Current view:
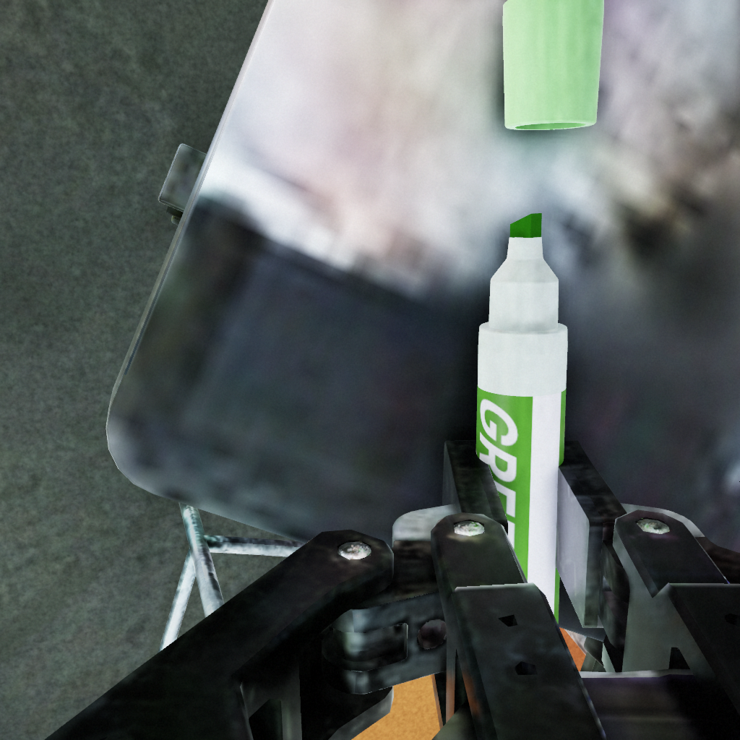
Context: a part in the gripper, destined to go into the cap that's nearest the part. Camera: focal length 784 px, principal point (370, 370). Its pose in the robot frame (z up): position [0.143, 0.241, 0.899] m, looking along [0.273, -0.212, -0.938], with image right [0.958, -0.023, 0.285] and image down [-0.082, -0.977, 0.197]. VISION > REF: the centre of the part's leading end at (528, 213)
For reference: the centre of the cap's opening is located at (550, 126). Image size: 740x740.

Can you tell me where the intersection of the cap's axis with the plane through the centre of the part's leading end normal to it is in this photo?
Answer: (548, 212)
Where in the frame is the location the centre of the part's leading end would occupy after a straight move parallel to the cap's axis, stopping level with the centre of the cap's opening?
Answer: (530, 122)
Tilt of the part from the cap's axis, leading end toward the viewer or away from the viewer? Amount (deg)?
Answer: 0 degrees
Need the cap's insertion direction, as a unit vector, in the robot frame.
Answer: [0.00, 1.00, 0.00]
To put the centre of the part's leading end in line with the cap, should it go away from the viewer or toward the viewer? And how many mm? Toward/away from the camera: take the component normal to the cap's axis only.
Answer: 8.9 mm away
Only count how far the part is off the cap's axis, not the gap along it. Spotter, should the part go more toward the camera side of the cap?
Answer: No
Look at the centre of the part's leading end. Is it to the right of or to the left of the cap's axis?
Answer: left
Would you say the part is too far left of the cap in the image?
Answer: Yes
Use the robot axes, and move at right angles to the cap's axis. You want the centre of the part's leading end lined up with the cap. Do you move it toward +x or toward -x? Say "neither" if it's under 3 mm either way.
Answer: +x
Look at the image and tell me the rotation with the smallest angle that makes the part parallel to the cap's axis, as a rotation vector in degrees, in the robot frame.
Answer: [0, 0, 0]
